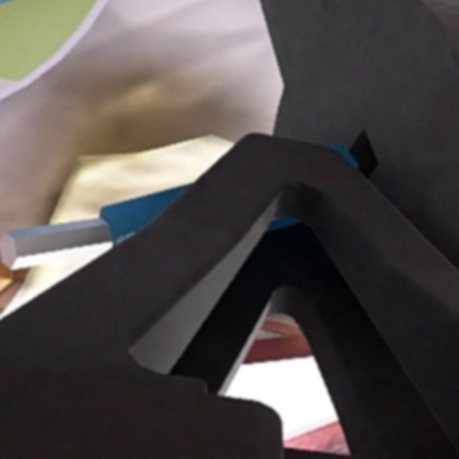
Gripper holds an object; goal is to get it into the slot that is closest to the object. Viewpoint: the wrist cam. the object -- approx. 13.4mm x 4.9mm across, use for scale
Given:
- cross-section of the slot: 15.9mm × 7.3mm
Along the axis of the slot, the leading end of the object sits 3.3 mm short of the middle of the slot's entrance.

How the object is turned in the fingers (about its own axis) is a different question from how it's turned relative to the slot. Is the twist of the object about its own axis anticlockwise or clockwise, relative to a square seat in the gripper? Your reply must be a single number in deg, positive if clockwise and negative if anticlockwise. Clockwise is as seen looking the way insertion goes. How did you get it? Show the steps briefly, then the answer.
Across its leading end, its midline runs from [329, 169] to [345, 192]
Square in the fingers, that would run from [327, 171] to [347, 189]
So it's rolled about 13° clockwise
So: 13

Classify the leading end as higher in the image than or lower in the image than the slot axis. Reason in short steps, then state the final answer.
Leading end at [337, 180], slot at [349, 177]
Gap along the axis ≈ 3.3 mm
Pushed straight in, it lands at [355, 181]
Its miss has a component of 4.0 px toward the bottom of the picture
Scale that way ≈ 6.27 px/mm
Offset = 4.0 / 6.27 = 0.6 mm
So: Lower

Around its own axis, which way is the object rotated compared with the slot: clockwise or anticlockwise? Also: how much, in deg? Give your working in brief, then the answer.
Across its leading end, its midline runs from [329, 169] to [345, 192]
Matched to the slot, that would run from [329, 168] to [345, 192]
So it's rolled about 1° anticlockwise
So: 1° anticlockwise

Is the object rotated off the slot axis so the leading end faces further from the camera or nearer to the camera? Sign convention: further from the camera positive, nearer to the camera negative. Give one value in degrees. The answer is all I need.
13

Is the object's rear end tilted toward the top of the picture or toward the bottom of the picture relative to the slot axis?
Down

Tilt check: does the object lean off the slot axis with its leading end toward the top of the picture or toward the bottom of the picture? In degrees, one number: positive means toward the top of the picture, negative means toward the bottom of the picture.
12

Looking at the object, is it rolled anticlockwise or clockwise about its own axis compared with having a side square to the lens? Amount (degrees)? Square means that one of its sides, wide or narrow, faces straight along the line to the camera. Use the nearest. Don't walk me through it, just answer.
31° anticlockwise

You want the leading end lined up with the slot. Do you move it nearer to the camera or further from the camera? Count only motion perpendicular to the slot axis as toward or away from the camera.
Further
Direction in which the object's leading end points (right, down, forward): [0.74, -0.13, 0.67]
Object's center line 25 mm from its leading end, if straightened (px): [185, 173]
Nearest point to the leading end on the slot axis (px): [331, 176]
